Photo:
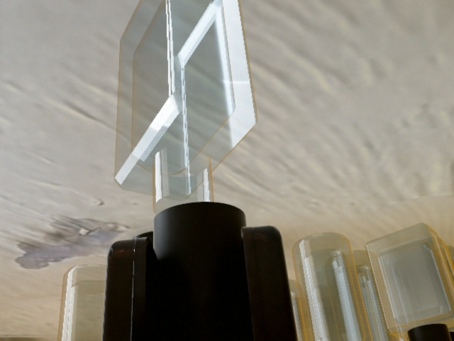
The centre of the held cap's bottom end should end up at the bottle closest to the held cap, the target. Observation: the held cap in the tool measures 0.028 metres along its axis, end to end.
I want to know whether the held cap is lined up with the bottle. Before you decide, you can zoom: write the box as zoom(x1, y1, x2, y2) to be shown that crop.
zoom(30, 91, 280, 341)
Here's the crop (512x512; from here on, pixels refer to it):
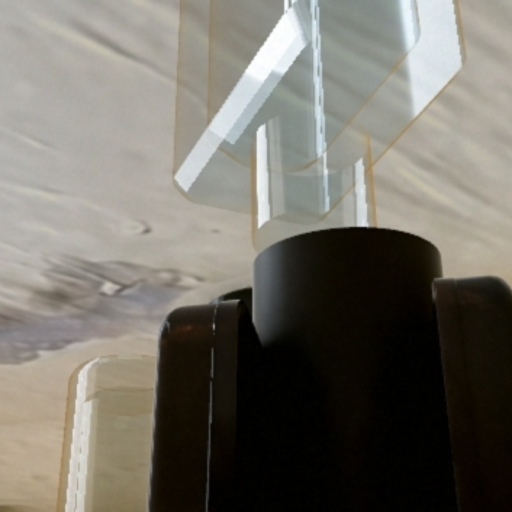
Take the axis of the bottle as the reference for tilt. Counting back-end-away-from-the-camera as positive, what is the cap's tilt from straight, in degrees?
5 degrees
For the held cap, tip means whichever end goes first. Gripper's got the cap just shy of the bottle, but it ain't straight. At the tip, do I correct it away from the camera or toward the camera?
Away
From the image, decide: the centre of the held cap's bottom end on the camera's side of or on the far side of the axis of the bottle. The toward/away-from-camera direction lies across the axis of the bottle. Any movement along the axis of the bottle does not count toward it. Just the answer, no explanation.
Far side
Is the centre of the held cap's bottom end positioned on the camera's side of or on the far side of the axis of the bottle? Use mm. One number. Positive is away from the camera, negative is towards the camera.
3.4
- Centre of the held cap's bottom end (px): (347, 266)
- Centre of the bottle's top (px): (315, 240)
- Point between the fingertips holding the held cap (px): (346, 334)
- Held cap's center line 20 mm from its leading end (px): (358, 467)
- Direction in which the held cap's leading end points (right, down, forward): [-0.07, -0.88, 0.46]
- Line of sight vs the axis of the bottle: 61 degrees
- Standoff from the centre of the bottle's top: 1.3 mm
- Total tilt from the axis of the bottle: 5 degrees
